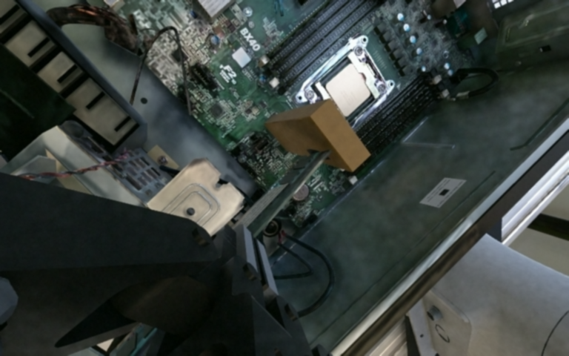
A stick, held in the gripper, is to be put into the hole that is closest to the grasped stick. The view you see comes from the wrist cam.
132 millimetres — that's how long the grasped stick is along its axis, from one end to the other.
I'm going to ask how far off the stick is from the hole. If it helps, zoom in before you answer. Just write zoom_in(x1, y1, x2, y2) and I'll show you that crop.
zoom_in(200, 80, 380, 260)
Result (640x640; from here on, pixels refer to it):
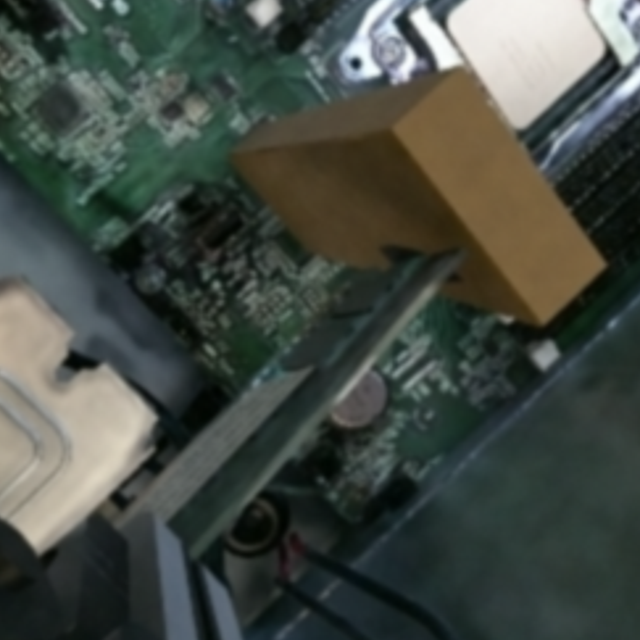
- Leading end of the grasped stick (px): (405, 263)
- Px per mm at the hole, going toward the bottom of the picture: 5.2
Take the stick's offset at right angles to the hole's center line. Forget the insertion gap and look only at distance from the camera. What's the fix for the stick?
Move it away from the camera.
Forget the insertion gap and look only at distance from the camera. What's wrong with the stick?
Too close to the camera.
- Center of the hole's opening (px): (416, 263)
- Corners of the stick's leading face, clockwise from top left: (353, 271), (463, 246), (469, 253), (358, 277)
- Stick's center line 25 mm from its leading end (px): (309, 366)
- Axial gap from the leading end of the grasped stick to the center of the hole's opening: 6.6 mm
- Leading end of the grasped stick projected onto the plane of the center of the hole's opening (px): (434, 236)
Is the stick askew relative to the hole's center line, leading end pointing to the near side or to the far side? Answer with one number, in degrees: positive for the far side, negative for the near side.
20
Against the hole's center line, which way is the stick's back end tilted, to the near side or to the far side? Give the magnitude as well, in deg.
Near side, 20°
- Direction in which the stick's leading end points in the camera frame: [0.63, -0.67, 0.39]
